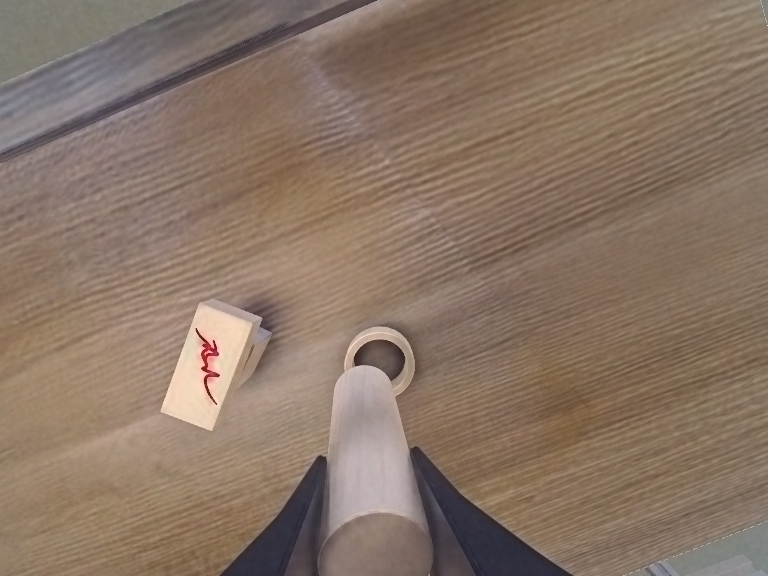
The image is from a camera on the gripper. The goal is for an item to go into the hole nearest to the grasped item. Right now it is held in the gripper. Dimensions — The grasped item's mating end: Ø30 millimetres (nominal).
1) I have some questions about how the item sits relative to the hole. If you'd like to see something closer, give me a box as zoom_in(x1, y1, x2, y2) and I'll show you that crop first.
zoom_in(220, 276, 520, 576)
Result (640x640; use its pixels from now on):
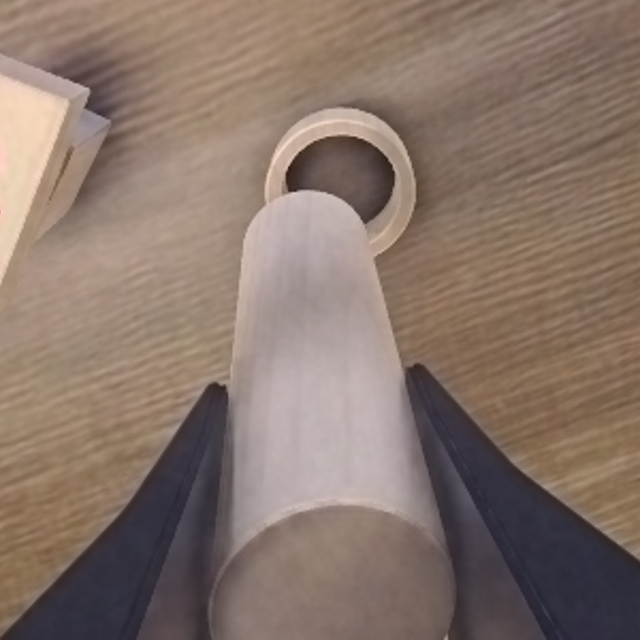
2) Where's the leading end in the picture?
(306, 249)
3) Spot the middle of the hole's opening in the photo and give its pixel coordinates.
(340, 193)
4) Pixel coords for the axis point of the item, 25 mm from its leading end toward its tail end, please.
(310, 307)
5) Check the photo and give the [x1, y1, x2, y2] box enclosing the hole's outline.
[280, 134, 400, 250]
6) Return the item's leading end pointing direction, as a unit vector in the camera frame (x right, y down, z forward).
[-0.09, -0.18, 0.98]
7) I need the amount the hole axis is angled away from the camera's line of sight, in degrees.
19°
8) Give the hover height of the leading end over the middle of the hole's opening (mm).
30 mm
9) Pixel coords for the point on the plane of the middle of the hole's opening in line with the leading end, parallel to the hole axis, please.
(311, 205)
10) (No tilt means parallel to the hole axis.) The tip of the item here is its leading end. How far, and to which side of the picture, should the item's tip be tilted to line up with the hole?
5° to the right
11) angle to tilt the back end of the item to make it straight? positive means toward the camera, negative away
+4°
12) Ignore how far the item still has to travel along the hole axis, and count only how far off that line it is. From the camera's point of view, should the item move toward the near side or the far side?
Toward the near side.
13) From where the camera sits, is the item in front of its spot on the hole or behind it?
behind
